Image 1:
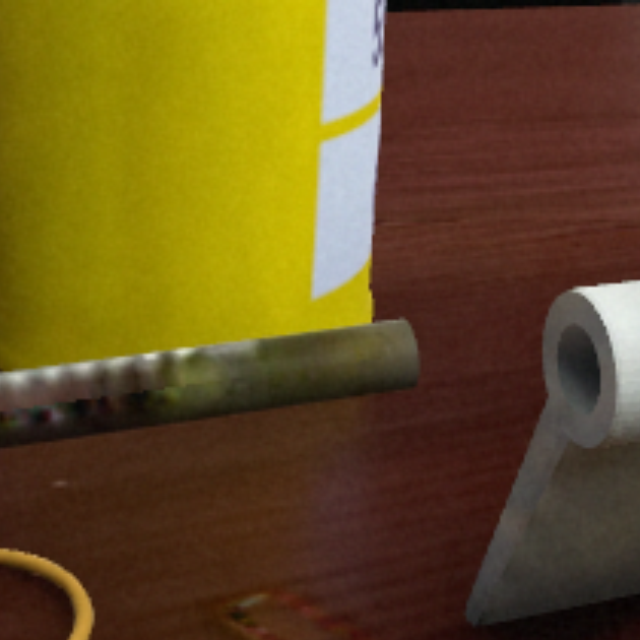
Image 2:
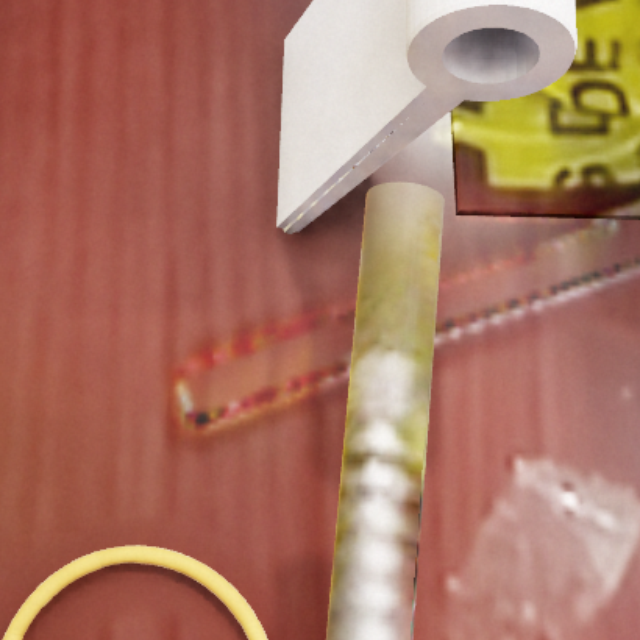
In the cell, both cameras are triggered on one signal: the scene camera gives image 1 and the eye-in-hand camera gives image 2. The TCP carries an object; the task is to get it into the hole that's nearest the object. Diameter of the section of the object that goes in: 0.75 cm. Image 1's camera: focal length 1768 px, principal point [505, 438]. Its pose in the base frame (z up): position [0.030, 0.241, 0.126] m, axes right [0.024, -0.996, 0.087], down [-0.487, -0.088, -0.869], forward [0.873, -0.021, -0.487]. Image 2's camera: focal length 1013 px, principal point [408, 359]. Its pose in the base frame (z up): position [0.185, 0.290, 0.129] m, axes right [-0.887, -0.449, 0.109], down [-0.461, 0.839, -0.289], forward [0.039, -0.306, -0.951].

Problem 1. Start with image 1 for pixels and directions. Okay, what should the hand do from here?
Tilt the object's back end 5° to the near side, pivoting on its leading end. Shift the object 4.1 mm toward the bottom of the picture and 7.5 mm to the near side. Then push it straight in.
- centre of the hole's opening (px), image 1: [578, 369]
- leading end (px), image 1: [408, 353]
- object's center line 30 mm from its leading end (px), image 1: [122, 395]
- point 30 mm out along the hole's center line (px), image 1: [308, 408]
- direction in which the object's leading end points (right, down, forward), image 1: [0.93, -0.15, 0.34]
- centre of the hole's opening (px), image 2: [490, 56]
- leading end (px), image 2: [405, 198]
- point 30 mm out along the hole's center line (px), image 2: [498, 344]
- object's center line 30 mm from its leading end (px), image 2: [381, 519]
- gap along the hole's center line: 15.8 mm
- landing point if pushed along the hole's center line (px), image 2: [405, 52]
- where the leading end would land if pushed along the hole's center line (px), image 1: [542, 336]
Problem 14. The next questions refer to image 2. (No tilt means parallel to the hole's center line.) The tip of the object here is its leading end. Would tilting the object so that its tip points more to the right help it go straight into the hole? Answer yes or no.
no
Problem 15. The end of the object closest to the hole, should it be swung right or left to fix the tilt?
It should be swung left.
